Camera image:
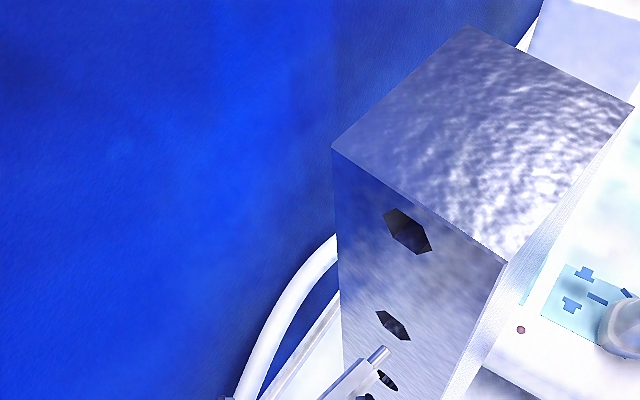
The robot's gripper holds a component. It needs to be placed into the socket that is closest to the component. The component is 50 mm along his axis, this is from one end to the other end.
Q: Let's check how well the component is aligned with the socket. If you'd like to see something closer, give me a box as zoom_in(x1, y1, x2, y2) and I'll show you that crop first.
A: zoom_in(310, 270, 440, 400)
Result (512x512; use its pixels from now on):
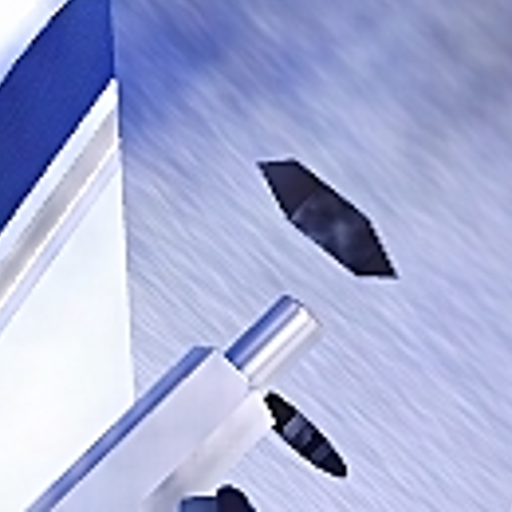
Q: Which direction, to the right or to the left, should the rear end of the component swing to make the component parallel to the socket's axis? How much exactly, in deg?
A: right, 4°
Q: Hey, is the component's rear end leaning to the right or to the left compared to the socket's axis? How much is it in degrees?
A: left, 4°
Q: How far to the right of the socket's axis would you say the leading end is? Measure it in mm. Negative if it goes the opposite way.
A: 2.3
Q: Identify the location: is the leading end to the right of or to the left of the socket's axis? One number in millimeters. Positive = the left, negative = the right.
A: -2.3
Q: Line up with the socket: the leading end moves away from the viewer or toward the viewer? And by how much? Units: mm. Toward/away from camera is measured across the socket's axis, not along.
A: away, 2.0 mm
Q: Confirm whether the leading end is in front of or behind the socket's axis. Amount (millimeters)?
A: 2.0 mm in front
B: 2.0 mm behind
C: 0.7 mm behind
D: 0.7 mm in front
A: A
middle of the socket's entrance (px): (326, 219)
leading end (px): (304, 315)
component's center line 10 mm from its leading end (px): (164, 453)
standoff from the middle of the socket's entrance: 5.2 mm
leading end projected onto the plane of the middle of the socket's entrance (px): (368, 240)
